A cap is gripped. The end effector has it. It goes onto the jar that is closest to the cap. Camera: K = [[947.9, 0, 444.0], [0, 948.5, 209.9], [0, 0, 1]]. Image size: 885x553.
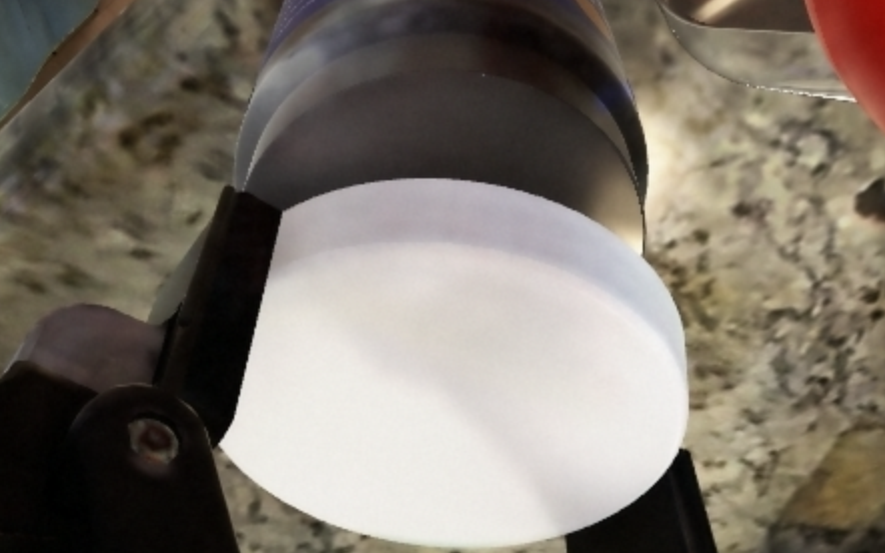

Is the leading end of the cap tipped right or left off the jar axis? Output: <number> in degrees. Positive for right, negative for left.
6.6
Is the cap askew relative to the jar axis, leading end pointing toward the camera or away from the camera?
Toward
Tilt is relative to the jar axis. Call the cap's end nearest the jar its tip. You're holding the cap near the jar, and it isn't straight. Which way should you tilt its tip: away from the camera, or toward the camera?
away
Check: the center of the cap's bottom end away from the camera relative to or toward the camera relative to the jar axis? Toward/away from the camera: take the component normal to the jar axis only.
Away
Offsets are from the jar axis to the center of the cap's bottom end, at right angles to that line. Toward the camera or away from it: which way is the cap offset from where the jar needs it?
Away
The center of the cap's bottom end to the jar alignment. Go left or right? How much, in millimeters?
Left, 0.1 mm
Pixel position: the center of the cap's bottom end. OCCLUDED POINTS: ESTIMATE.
(443, 356)
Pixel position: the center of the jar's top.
(440, 257)
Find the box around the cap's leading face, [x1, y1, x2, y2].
[213, 175, 684, 487]
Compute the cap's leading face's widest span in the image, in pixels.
472 px
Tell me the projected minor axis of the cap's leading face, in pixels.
308 px
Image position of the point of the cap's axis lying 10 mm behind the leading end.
(436, 414)
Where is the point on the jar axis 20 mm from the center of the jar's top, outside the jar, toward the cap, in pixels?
(442, 355)
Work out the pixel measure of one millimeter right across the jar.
7.1
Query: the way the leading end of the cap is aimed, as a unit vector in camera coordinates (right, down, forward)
[0.10, -0.66, 0.74]
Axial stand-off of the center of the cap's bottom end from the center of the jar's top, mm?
8.7 mm
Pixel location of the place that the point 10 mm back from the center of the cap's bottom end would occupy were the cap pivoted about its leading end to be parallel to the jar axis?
(445, 408)
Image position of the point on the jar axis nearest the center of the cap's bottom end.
(441, 296)
